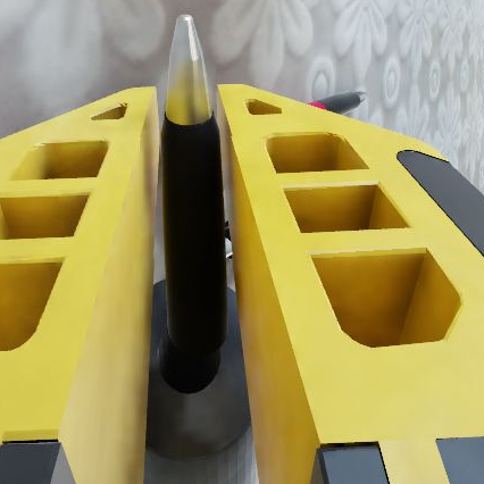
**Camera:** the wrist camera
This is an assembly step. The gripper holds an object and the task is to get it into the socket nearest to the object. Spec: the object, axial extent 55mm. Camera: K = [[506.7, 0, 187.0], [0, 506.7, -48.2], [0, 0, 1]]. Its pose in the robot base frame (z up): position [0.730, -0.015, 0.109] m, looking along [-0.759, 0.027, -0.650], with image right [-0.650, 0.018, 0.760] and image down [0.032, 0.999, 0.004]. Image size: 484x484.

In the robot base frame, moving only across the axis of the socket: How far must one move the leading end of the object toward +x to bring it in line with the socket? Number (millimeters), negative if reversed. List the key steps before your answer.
Move to the right ≈ -1.9 mm, along [-0.68, -0.04, 0.74]
Move away from the viewer ≈ 0.3 mm, along [-0.65, -0.43, -0.62]
x: -1.9 × -0.68 + 0.3 × -0.65 = 1.1 mm
So: 1.1

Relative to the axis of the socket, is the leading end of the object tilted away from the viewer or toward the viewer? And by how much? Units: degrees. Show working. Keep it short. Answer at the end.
If it were straight, the object would be seen about 26° from end-on
It's seen about 43° from end-on
Its rear end leans 43 - 26 = 17° away from the viewer, so its leading end points toward the viewer
So: 17° toward

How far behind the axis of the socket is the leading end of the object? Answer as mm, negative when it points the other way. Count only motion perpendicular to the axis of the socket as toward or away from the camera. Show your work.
Leading end at (197, 326), socket at (187, 353)
Gap along the axis ≈ 9.2 mm
Pushed straight in, it lands at (198, 354)
Its miss has a component of 1.9 px toward the viewer
Scale that way ≈ 6.47 px/mm
Offset = 1.9 / 6.47 = 0.3 mm
So: -0.3

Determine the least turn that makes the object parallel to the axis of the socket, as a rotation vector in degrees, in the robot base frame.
[-11, 0, 12]

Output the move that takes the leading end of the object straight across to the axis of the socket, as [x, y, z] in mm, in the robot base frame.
[1.1, -0.1, -1.6]
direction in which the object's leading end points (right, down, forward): [0.04, 0.98, 0.19]
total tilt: 16°
